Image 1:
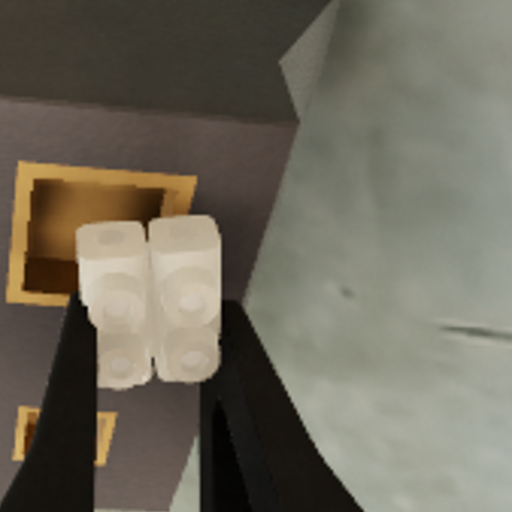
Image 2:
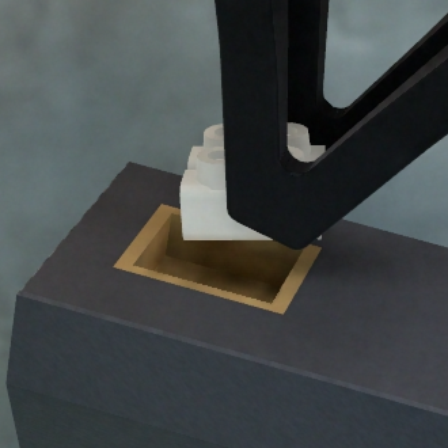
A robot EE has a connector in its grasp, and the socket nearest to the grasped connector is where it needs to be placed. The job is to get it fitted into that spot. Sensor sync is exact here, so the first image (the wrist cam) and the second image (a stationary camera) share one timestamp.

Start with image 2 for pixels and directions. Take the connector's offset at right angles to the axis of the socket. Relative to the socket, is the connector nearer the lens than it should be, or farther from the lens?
Farther
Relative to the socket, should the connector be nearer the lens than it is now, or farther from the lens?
Nearer
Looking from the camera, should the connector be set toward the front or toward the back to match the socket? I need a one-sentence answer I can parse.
It should be set toward the front.
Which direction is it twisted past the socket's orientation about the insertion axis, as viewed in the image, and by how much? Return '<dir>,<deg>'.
counterclockwise,10.3
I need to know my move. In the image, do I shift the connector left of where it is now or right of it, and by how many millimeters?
Left of it, 5.2 mm
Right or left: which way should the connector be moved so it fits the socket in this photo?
left
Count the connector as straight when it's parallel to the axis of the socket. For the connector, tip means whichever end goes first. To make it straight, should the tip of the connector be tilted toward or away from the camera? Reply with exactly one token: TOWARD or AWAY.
AWAY
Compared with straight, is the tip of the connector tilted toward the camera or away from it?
The tip is tilted 2.6° toward the camera.
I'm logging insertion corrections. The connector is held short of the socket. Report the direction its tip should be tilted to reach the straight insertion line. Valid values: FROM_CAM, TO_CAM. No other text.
FROM_CAM
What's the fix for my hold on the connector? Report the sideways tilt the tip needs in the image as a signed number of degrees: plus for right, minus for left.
-12.0°
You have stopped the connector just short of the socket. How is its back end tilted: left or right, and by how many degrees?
Left, 12.0°
